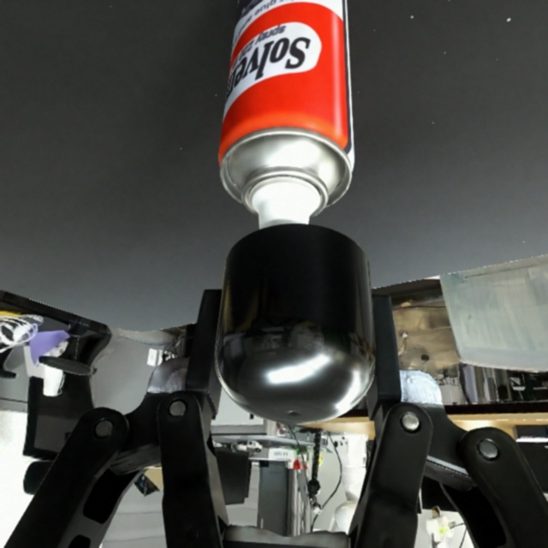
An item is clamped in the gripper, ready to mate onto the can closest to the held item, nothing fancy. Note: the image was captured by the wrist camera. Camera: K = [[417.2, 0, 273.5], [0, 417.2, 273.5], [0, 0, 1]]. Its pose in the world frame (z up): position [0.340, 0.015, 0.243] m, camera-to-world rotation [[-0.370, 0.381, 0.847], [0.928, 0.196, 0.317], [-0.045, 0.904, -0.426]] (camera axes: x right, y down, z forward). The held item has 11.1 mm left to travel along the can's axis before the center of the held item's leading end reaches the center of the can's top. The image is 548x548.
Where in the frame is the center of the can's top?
(283, 231)
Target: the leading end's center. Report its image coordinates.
(296, 272)
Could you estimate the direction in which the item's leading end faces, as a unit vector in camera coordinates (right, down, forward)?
[0.05, -0.80, 0.60]
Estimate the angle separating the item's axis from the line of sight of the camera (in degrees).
53°
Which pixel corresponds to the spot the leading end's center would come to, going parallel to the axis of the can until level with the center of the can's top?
(297, 246)
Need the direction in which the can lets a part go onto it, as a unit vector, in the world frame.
[0.00, 0.00, -1.00]
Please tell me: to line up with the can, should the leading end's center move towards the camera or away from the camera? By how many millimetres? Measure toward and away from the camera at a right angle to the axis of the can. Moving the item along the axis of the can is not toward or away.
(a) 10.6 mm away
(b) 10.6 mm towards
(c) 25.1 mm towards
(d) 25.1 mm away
b
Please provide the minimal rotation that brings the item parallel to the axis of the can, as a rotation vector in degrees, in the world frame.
[-4, 11, 0]
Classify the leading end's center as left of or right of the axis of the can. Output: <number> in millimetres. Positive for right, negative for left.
+5.3
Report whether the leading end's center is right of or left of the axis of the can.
Right
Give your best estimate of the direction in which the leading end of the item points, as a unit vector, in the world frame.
[0.19, 0.08, -0.98]
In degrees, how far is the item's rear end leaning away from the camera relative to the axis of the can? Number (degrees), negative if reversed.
-12
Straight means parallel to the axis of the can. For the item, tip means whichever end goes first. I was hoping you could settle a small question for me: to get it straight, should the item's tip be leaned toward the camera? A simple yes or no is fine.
Yes
